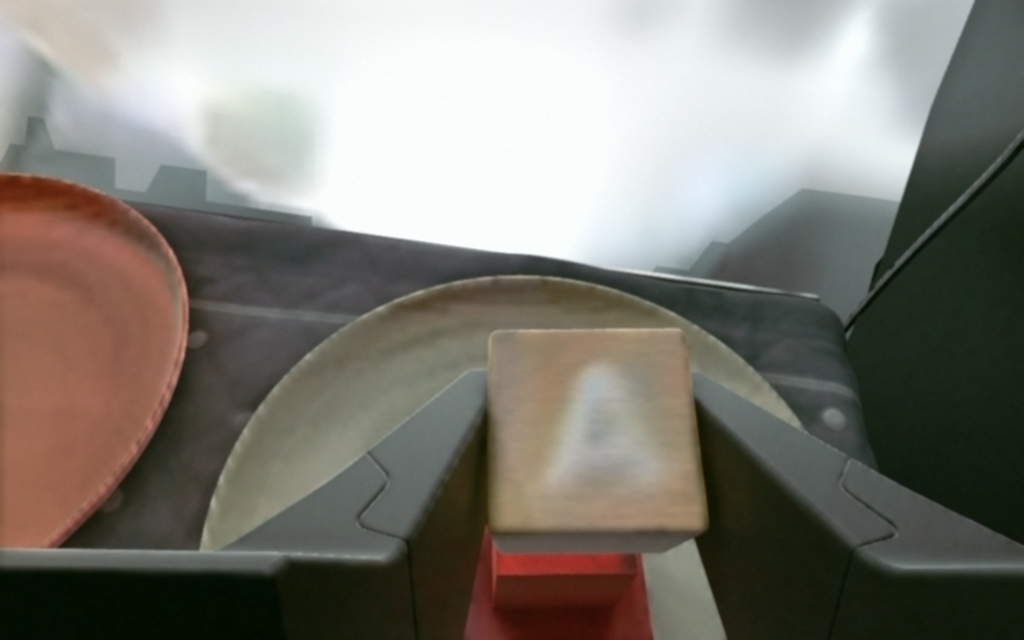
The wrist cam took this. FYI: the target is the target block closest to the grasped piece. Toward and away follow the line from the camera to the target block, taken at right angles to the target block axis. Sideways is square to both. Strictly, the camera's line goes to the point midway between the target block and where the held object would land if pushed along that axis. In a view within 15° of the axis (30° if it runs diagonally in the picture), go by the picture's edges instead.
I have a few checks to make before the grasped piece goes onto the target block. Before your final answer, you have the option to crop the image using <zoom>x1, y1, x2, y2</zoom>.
<zoom>390, 220, 810, 640</zoom>
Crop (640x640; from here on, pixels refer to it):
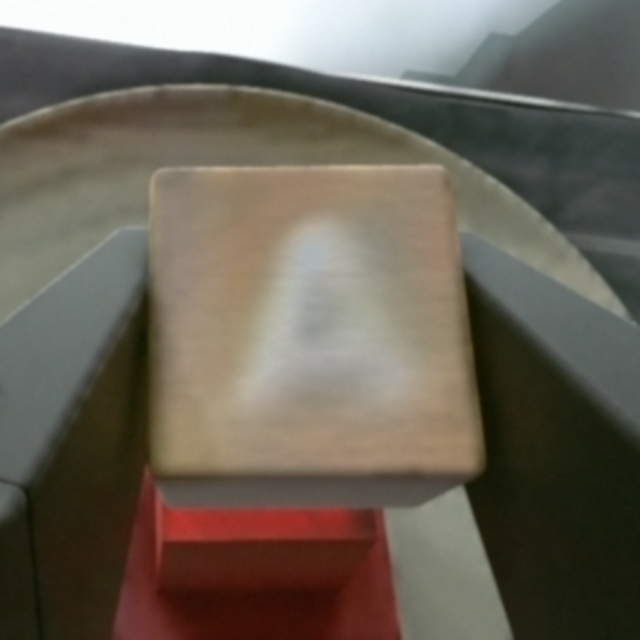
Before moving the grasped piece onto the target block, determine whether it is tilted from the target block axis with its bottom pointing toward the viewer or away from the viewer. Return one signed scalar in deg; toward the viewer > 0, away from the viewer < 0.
-13
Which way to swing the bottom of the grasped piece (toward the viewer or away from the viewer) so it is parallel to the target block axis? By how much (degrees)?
13° toward
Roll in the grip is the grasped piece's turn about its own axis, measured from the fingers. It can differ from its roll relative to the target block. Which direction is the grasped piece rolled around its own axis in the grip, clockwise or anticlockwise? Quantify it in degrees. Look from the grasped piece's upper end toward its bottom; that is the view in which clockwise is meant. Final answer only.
1° anticlockwise
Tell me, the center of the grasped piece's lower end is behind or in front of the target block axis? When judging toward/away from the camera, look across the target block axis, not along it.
in front
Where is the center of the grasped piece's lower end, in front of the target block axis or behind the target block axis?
in front
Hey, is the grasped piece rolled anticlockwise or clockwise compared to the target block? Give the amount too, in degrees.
1° clockwise
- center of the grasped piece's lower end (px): [286, 378]
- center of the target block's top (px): [263, 433]
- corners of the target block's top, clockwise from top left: [158, 339], [352, 339], [380, 539], [161, 541]
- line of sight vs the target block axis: 23°
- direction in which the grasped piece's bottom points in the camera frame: [0.02, 0.42, 0.91]
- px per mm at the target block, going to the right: 7.0
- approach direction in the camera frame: [-0.06, 0.60, 0.80]
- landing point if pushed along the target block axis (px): [256, 469]
